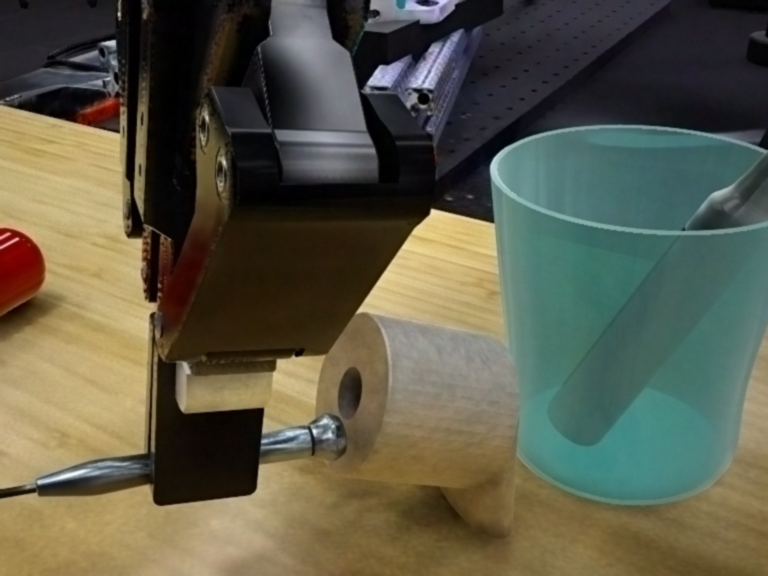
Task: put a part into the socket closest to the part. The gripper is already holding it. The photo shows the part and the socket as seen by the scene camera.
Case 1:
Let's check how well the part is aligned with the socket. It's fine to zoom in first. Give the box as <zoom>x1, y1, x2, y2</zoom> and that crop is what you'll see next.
<zoom>170, 306, 440, 576</zoom>
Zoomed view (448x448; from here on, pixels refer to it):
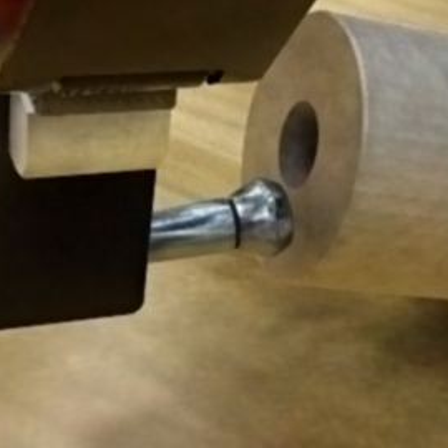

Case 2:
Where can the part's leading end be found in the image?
[285, 214]

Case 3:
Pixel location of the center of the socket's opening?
[297, 144]

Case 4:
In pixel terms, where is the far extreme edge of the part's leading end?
[275, 211]

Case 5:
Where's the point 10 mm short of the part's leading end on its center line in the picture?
[214, 226]

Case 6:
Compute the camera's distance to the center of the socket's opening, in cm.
22.8 cm

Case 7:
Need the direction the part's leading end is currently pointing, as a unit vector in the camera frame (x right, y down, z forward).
[0.94, -0.11, 0.33]

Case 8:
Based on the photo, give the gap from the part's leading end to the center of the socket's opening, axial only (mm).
3.1

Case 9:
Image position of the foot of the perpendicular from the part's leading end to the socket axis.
[278, 142]

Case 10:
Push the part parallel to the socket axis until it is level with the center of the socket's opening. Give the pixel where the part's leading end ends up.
[305, 216]

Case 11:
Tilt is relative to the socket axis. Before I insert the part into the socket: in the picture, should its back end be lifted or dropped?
Lifted

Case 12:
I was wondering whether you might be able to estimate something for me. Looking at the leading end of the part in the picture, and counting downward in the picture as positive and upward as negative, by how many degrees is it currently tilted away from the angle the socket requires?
-16°

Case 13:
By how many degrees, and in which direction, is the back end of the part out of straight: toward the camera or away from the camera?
9°, away from the camera

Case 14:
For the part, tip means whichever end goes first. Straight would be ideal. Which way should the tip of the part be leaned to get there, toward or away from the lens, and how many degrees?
Away from the lens, 9°

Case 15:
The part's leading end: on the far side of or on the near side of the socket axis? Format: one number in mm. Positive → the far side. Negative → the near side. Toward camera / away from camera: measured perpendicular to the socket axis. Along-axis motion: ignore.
-5.3
